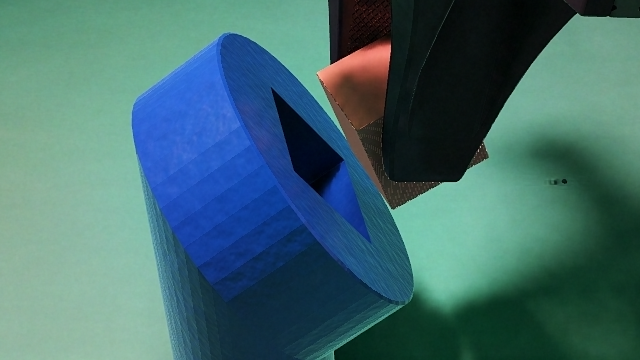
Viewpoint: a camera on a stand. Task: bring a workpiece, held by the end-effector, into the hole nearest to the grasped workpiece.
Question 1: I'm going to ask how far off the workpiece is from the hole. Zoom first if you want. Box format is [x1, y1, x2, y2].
[130, 0, 420, 290]
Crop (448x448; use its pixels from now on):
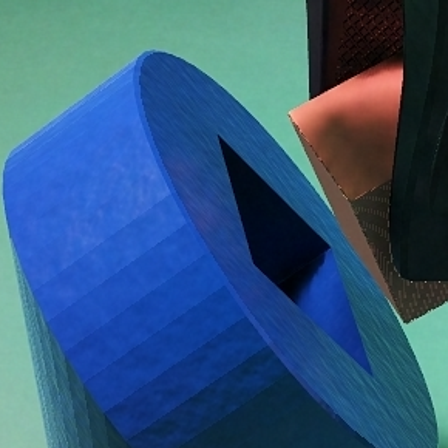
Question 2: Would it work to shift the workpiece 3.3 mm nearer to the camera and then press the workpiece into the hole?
No. Swing the workpiece's tail end 6° toward the top of the picture and 18° nearer to the camera, pivoting on its leading end. Then make that move, and guide it straight in.
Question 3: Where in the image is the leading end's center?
(345, 218)
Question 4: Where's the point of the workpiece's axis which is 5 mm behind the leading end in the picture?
(370, 204)
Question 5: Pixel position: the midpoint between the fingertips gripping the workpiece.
(405, 212)
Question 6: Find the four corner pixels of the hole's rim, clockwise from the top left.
(216, 133), (331, 247), (374, 379), (253, 264)
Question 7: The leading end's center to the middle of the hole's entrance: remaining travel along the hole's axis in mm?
10.3 mm
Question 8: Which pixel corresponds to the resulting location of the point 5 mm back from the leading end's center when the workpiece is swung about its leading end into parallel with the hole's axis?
(368, 202)
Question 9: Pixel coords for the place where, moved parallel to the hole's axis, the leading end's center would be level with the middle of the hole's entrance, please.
(297, 251)
